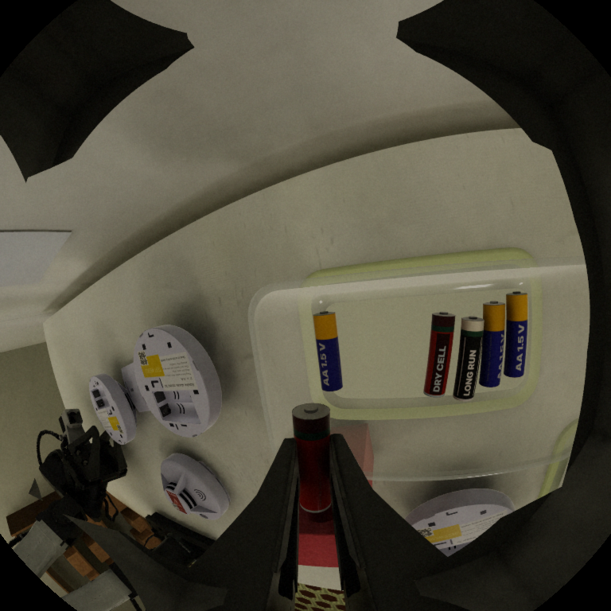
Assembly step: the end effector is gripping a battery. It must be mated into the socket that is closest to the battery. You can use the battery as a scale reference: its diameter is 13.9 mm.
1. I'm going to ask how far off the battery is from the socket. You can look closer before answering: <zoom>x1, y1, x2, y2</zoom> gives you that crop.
<zoom>220, 400, 400, 580</zoom>
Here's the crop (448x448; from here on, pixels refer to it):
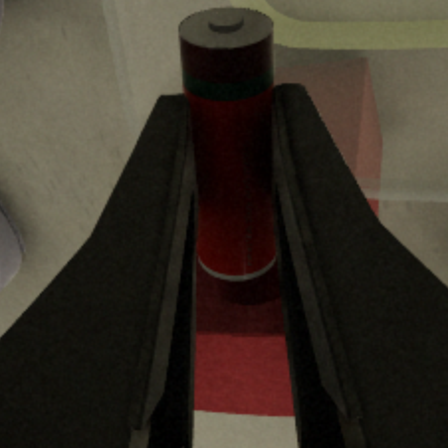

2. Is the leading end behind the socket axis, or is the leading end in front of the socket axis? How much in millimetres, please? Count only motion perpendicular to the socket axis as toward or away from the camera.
In front, 2.4 mm

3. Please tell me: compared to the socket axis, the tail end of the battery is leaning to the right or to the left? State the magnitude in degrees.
Right, 10.5 degrees

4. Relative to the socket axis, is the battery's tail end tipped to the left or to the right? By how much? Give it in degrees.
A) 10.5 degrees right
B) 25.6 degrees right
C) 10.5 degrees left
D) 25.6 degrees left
A

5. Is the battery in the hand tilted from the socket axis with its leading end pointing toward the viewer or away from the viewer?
Away

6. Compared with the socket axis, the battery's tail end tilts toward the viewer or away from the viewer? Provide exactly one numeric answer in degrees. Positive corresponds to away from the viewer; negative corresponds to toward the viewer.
-3.1

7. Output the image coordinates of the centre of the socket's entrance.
(256, 273)

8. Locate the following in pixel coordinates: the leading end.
(237, 254)

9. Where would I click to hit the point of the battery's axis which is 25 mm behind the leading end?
(232, 152)

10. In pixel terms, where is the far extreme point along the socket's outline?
(247, 247)

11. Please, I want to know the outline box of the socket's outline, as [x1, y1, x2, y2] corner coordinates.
[213, 244, 301, 305]

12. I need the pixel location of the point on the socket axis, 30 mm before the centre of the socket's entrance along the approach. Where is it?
(219, 161)

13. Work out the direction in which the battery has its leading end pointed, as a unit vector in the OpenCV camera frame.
[0.05, 1.00, 0.06]

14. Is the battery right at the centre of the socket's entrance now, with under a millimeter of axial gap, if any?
No

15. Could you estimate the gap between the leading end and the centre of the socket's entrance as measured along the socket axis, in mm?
9.2 mm

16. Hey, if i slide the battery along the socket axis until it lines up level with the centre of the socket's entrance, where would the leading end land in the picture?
(248, 285)
